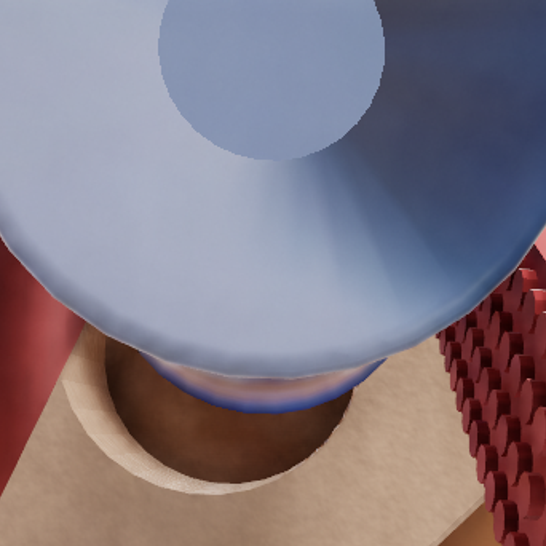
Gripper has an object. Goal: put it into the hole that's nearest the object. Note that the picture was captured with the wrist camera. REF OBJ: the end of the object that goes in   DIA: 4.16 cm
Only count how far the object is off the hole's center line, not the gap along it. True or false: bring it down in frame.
True
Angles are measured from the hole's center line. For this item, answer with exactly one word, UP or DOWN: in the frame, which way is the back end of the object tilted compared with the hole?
DOWN
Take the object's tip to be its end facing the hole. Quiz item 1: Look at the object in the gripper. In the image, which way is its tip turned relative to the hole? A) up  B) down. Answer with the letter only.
A
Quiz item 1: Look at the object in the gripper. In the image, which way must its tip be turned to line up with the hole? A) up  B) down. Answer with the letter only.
B
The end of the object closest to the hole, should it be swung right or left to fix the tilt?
It should be swung right.
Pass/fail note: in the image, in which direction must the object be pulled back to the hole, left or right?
Left
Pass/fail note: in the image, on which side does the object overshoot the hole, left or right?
Right
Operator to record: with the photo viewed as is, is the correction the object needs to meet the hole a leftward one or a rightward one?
Leftward
